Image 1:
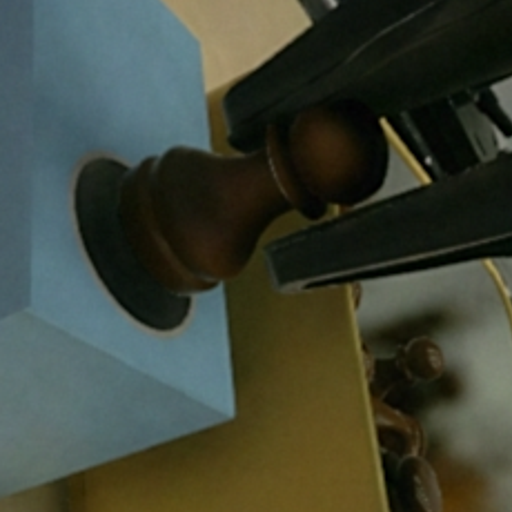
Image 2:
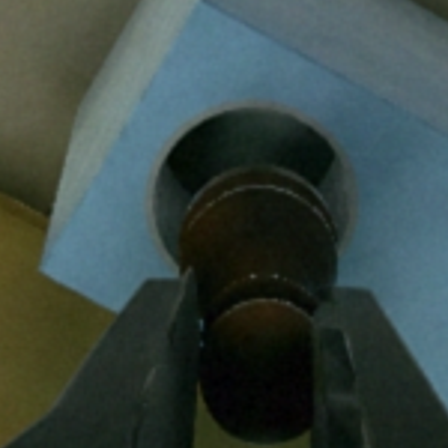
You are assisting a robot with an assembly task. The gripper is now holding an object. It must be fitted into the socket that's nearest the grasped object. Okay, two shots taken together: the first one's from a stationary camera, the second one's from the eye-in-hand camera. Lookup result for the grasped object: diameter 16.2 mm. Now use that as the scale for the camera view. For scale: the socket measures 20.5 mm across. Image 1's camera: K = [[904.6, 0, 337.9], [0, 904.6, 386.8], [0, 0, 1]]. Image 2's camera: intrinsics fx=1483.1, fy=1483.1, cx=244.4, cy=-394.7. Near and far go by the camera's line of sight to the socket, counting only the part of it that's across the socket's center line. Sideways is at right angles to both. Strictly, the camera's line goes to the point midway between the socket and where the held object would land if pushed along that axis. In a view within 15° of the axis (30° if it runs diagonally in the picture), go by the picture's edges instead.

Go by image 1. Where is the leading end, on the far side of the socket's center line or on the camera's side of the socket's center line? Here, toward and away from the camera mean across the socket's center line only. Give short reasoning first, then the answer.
Image 1: leading end at (159, 234), socket at (138, 244)
Image 2: leading end at (257, 233), socket at (251, 203)
Let g be the gap along the axis, d the offset away from image 1's camera, and s the offset downward in image 1
s ≈ -0.1 mm
In image 1 it looks 2.7 mm out along the axis: 0.87 g + 0.5 d = 2.7
In image 2 it looks 2.9 mm out along the axis: 0.45 g + 0.88 d + 0.14 s = 2.9
Solving: g = 1.7 mm, d = 2.4 mm
Final answer: far side
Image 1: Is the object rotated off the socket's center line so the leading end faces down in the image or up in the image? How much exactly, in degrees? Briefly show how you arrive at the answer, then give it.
Leading end at (159, 234)
20 mm back along its center line: (311, 163)
If it were straight, that would be at (312, 165)
The difference has a component of 2.4 px up in the image
At about 9.72 px/mm, that's 2.4 / 9.72 = 0.2 mm
Its rear end leans asin(0.2 / 20) = 1° that way, so its leading end points down in the image
Final answer: down, 1°
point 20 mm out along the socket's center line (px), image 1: (291, 176)
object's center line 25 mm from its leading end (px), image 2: (265, 380)
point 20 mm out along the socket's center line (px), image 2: (254, 311)
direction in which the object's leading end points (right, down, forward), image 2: [-0.02, -0.09, 1.00]
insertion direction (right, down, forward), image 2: [-0.01, -0.09, 1.00]
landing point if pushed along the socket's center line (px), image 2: (257, 224)
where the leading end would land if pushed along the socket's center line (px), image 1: (147, 239)
